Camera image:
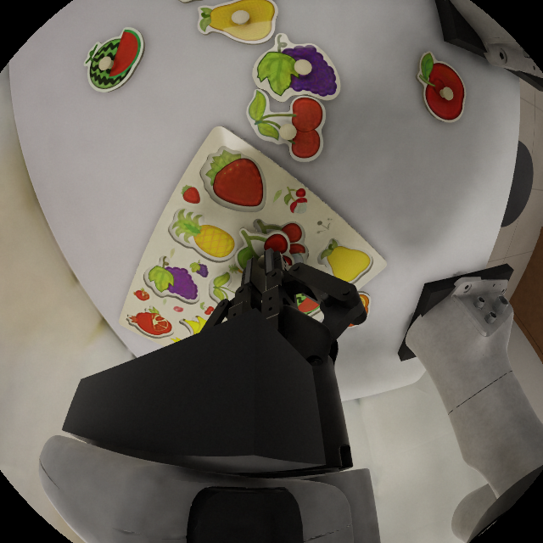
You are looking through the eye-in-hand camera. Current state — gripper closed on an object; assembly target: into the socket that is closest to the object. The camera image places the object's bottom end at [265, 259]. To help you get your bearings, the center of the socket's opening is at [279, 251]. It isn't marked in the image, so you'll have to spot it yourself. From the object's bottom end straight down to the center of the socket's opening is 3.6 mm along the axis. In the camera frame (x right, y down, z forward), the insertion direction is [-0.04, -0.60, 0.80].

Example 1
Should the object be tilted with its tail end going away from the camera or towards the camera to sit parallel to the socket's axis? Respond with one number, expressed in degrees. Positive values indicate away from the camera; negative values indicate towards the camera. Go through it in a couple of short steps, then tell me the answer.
If it were straight, the object would be seen about 34° from end-on
It's seen about 30° from end-on
Its tail end leans 34 - 30 = 4° towards the camera, so its leading end points away from the camera
=> 4

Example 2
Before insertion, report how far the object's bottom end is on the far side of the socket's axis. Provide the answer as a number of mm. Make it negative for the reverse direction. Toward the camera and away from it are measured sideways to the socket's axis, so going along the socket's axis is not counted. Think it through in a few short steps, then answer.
Leading end at [265, 259], socket at [279, 251]
Gap along the axis ≈ 3.6 mm
Pushed straight in, it lands at [264, 257]
Its miss has a component of 5.0 px away from the camera
Scale that way ≈ 0.87 px/mm
Offset = 5.0 / 0.87 = 5.7 mm
=> 5.7

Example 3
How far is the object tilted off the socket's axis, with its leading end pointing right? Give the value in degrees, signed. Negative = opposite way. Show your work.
Leading end at [265, 259]
10 mm back along its center line: [264, 265]
If it were straight, that would be at [265, 265]
The difference has a component of 0.4 px left
At about 1.08 px/mm, that's 0.4 / 1.08 = 0.4 mm
Its tail end leans asin(0.4 / 10) = 2° that way, so its leading end points right
=> 2
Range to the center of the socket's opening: 22.3 cm
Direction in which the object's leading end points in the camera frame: [0.00, -0.55, 0.84]
